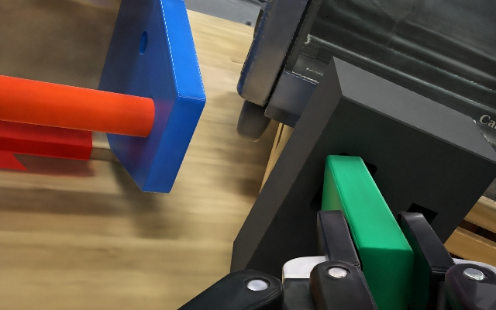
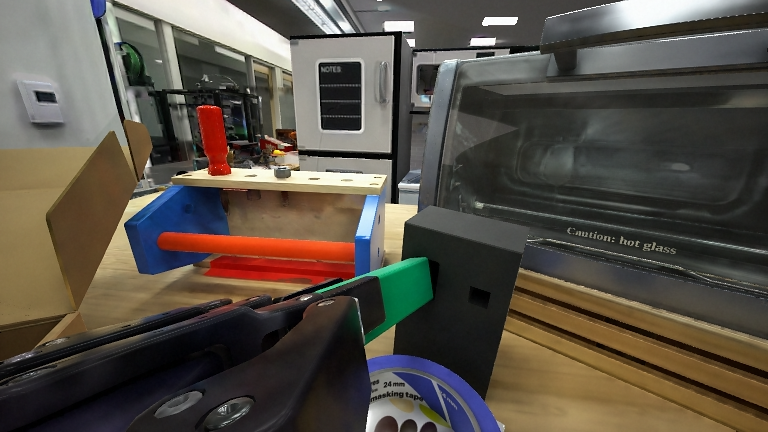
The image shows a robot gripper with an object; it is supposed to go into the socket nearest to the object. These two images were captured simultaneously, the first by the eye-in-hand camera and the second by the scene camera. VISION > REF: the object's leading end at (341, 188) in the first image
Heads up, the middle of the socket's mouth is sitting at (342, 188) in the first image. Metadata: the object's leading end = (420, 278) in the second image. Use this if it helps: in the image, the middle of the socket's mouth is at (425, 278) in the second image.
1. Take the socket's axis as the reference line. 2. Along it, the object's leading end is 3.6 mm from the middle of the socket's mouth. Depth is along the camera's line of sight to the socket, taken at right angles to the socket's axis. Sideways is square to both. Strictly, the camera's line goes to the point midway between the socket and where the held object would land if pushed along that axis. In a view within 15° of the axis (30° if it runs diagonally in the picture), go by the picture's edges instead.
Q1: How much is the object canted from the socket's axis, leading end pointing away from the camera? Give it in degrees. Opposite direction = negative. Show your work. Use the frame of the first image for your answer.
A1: Leading end at (341, 188)
50 mm back along its center line: (358, 236)
If it were straight, that would be at (354, 266)
The difference has a component of 26.6 px closer to the camera
At about 2.33 px/mm, that's 26.6 / 2.33 = 11.4 mm
Its rear end leans asin(11.4 / 50) = 13° that way, so its leading end points farther from the camera
Answer: +13
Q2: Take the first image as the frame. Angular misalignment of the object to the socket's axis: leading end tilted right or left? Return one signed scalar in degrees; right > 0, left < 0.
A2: -3
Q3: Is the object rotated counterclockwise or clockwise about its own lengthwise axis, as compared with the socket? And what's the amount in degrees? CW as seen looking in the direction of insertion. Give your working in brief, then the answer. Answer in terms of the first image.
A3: Across its leading end, its midline runs from (323, 187) to (359, 189)
Matched to the socket, that would run from (324, 181) to (357, 195)
So it's rolled about 21° counterclockwise
Answer: counterclockwise, 21 degrees
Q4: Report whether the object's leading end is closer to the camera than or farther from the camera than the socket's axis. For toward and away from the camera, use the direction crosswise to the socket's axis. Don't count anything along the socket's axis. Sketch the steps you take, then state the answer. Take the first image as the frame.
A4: The first image: leading end at (341, 188), socket at (342, 188)
The second image: leading end at (420, 278), socket at (425, 278)
Let g be the gap along the axis, d the offset away from the first image's camera, and s the offset to the right in the first image
s ≈ -0.4 mm
In the first image it looks 0.0 mm out along the axis: 0.54 g + 0.84 d = 0.0
In the second image it looks -2.3 mm across the axis (right is positive): 0.9 d + 0.44 s = -2.3
Solving: g = 3.7 mm, d = -2.4 mm
Answer: closer
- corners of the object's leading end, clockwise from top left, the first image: (325, 154), (362, 156), (355, 221), (320, 218)
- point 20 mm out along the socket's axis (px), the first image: (346, 215)
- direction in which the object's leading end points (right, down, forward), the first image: [0.05, -0.27, 0.96]
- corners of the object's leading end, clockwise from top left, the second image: (408, 258), (427, 257), (433, 299), (414, 298)
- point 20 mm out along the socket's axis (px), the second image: (412, 292)
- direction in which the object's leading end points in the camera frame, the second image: [0.56, -0.05, 0.83]
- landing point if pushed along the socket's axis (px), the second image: (423, 275)
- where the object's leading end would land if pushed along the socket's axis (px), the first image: (340, 183)
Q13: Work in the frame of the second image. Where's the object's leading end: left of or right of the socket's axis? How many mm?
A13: left, 2.3 mm
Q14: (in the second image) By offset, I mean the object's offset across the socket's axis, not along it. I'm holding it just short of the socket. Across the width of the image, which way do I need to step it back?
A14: To the right.
